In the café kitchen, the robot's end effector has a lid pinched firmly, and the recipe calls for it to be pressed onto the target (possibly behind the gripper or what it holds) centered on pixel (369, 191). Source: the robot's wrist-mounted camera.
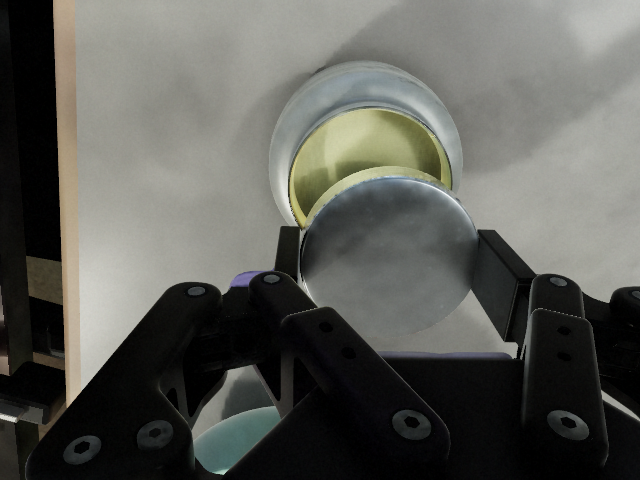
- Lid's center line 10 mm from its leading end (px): (388, 260)
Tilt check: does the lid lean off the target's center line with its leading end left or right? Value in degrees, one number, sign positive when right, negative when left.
-1
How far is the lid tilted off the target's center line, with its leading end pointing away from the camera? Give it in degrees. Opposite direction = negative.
0
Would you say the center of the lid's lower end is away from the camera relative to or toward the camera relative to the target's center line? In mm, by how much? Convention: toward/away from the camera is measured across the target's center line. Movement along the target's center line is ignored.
23.5 mm away
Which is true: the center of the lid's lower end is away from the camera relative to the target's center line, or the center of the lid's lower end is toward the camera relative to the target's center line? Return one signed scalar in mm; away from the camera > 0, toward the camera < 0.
23.5
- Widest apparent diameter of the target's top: 166 px
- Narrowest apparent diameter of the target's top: 156 px
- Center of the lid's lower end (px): (385, 248)
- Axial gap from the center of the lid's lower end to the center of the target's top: 0.7 mm
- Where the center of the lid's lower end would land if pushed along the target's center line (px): (385, 248)
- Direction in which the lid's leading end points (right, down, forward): [0.00, -0.40, 0.91]
